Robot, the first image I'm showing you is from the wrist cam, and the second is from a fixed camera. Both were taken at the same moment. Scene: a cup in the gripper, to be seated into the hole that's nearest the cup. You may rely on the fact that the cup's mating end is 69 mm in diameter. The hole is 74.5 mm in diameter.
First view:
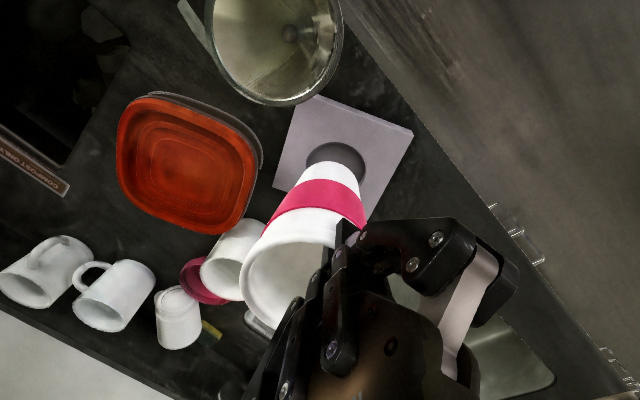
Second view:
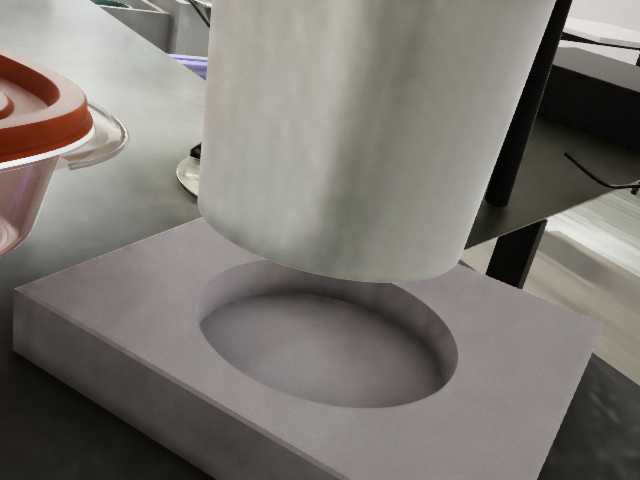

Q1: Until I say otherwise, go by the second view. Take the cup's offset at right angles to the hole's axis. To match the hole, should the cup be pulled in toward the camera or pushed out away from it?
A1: Pushed out
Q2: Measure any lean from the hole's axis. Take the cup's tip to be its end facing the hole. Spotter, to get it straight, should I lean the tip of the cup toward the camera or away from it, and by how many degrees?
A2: Away from the camera, 4°
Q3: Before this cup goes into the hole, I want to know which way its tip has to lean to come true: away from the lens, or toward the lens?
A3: Away from the lens
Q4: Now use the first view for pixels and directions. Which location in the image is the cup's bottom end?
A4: (328, 189)
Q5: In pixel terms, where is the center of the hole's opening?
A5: (334, 171)
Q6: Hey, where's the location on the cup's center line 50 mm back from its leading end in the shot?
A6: (323, 210)
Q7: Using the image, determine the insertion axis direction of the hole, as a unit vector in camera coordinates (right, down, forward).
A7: [0.10, -0.51, 0.85]
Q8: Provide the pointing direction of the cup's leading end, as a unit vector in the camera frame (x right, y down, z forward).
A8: [0.11, -0.45, 0.88]
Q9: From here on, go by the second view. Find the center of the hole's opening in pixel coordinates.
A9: (328, 321)
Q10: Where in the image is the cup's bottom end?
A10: (329, 226)
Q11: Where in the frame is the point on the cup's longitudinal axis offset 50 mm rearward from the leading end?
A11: (372, 26)
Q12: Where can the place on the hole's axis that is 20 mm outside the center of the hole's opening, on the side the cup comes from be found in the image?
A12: (343, 259)
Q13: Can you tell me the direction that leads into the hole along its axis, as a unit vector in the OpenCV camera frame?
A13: [-0.20, 0.89, 0.41]
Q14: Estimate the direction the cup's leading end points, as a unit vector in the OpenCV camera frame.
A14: [-0.20, 0.92, 0.35]
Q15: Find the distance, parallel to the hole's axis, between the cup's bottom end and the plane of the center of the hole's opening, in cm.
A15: 3.1 cm
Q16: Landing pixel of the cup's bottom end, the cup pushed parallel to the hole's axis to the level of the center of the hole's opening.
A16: (306, 329)
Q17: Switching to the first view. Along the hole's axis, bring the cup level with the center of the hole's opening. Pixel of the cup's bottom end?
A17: (330, 176)
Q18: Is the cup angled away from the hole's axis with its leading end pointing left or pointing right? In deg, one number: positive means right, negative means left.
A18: 1
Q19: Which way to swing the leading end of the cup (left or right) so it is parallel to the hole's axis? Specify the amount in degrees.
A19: Left, 1°
